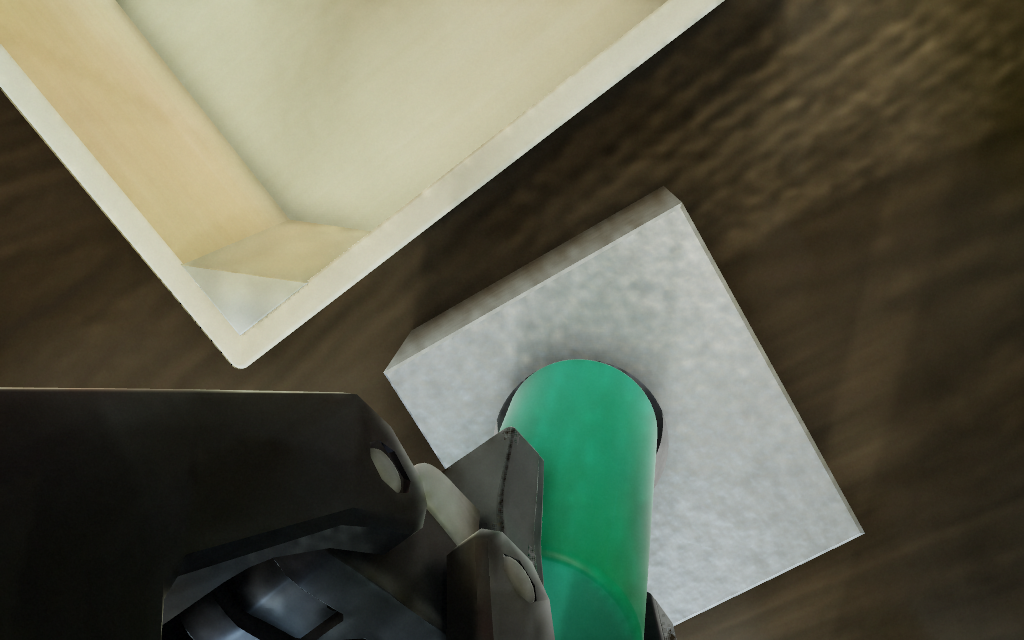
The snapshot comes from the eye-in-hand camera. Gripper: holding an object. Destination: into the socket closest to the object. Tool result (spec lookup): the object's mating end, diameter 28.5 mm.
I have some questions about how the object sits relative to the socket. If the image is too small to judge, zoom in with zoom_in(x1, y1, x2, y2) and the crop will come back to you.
zoom_in(420, 140, 790, 510)
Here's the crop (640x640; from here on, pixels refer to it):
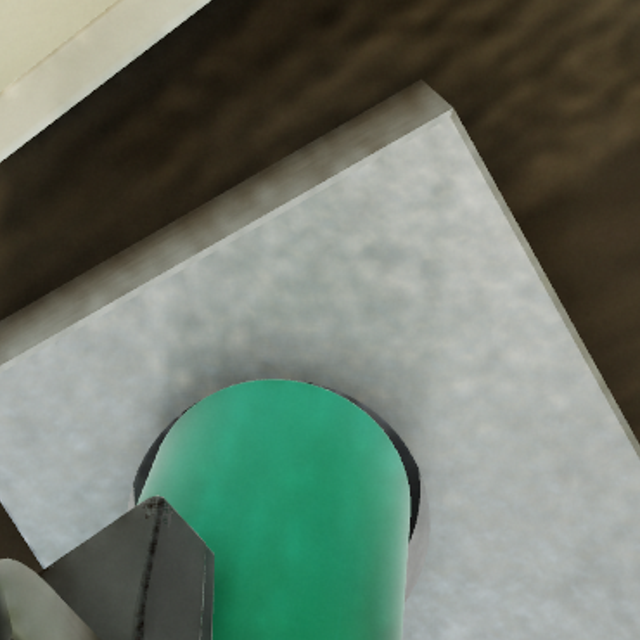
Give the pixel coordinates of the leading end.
(279, 496)
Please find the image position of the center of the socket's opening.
(277, 526)
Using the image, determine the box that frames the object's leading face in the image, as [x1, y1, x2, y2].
[152, 376, 410, 609]
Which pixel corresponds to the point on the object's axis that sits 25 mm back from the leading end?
(249, 616)
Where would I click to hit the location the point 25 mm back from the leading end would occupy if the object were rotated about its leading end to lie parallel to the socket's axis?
(283, 587)
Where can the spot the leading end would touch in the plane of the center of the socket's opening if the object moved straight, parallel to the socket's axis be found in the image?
(279, 486)
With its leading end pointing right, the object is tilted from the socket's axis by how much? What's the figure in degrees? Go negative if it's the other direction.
+8
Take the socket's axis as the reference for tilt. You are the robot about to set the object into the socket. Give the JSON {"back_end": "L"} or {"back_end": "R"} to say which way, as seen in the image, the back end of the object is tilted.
{"back_end": "L"}
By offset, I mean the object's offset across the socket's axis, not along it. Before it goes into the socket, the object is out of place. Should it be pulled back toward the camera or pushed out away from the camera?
Pushed out
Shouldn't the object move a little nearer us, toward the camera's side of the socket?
No
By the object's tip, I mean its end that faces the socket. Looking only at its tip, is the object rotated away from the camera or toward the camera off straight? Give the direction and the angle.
Toward the camera, 7°
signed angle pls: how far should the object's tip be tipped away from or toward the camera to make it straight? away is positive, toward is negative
+7°
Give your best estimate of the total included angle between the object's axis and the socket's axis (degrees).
10°
